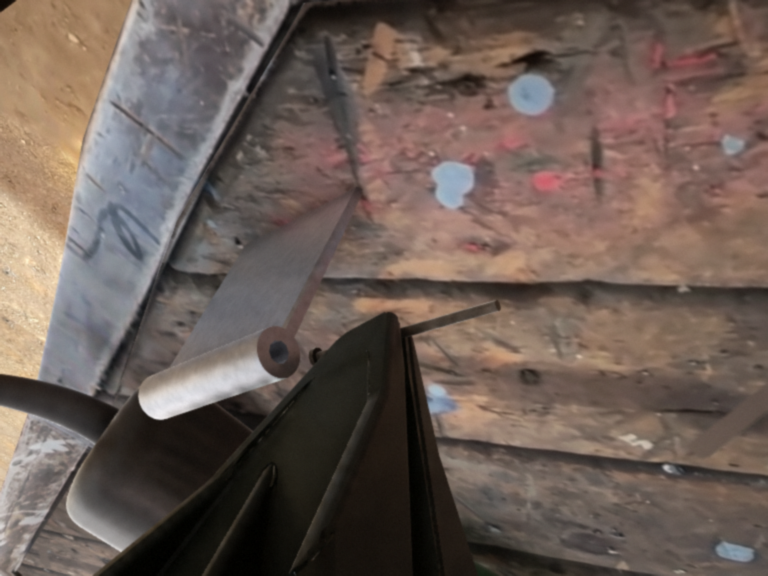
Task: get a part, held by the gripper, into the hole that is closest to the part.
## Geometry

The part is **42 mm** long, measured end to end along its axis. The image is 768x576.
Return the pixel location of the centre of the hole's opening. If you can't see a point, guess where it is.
(279,352)
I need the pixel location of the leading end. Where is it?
(315,358)
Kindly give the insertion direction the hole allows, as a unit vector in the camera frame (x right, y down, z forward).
[-0.68, 0.28, 0.68]
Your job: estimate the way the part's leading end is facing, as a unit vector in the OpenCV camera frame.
[-0.80, 0.26, 0.53]
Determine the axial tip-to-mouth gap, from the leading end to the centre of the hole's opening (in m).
0.004
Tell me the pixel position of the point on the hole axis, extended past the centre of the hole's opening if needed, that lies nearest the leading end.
(291,347)
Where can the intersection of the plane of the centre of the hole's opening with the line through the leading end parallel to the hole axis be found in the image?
(302,362)
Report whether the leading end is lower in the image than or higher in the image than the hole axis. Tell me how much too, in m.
0.004 m lower
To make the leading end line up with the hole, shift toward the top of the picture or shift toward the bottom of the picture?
Up
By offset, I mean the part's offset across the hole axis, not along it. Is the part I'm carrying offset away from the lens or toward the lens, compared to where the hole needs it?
It's offset away from the lens.
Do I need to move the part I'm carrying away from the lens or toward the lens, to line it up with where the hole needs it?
I need to move it toward the lens.
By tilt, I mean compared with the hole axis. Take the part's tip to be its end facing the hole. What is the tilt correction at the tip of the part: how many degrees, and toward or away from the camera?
10° away from the camera
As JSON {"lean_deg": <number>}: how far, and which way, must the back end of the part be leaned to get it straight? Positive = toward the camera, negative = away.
{"lean_deg": 10}
